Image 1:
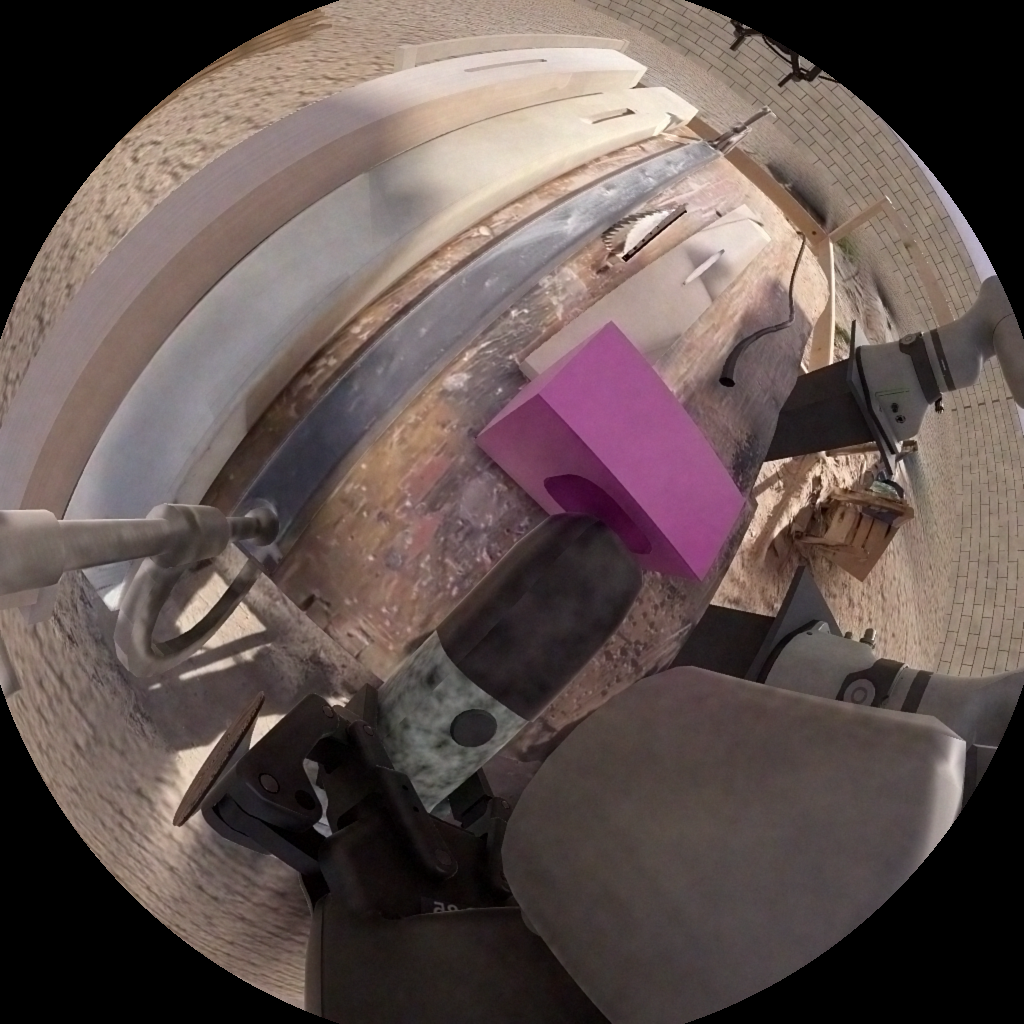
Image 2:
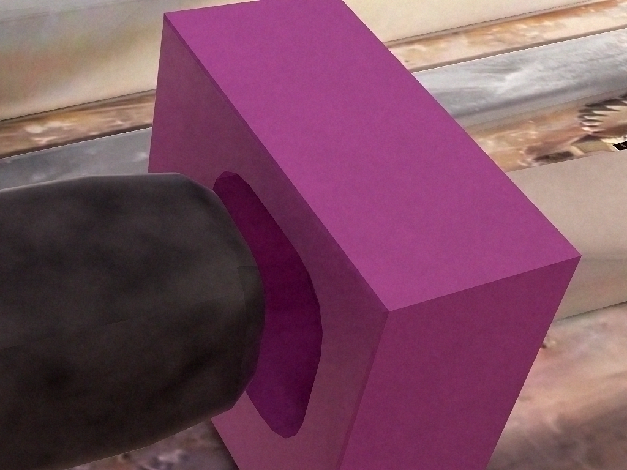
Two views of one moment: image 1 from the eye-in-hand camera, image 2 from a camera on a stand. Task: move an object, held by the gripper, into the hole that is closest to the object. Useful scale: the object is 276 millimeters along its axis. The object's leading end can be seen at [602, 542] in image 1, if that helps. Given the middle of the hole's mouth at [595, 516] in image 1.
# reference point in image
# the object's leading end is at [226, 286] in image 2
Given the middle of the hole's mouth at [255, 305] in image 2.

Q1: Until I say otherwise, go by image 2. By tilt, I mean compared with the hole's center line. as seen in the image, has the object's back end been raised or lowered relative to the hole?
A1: it's been raised.
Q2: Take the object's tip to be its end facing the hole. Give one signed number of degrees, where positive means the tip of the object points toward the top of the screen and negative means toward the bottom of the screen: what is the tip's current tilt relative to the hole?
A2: -2
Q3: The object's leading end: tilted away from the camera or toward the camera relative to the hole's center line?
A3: toward
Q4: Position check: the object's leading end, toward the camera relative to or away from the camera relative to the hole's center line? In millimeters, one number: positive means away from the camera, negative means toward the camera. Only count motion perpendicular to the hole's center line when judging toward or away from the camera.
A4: -15
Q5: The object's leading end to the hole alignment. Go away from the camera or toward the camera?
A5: away
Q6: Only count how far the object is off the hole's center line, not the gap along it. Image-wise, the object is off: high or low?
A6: High
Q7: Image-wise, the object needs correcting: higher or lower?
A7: Lower
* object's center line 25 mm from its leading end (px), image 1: [570, 579]
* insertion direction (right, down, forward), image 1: [0.63, -0.75, 0.20]
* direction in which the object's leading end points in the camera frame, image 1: [0.68, -0.71, 0.20]
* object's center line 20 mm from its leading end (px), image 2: [149, 303]
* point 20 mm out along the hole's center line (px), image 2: [185, 324]
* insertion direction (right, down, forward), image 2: [0.86, -0.21, 0.46]
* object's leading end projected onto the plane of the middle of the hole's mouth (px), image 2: [271, 274]
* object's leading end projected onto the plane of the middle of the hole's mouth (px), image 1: [617, 522]
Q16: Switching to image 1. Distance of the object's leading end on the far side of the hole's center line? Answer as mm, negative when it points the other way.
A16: -12
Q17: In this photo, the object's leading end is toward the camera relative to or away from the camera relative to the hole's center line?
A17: toward
